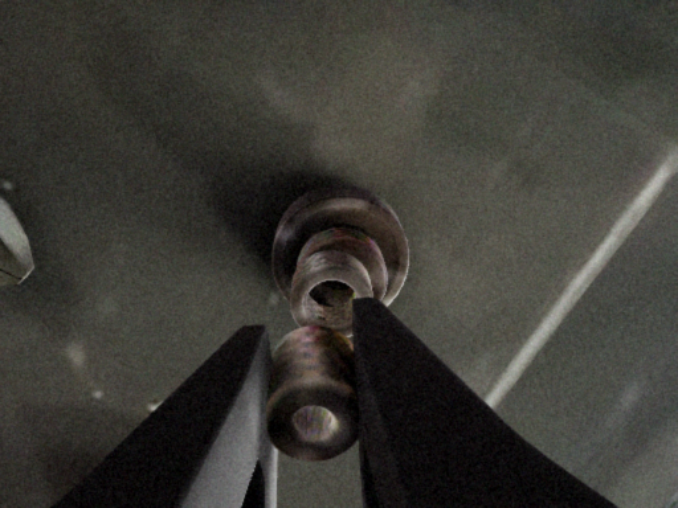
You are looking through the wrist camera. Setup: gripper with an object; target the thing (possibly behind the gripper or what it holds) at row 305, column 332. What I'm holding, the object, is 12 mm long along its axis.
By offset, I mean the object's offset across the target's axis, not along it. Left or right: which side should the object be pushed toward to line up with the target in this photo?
right
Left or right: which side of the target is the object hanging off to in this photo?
left
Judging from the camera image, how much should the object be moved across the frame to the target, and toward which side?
2.8 mm toward the right
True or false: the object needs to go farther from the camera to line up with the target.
True
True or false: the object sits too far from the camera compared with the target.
False
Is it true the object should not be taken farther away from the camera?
No
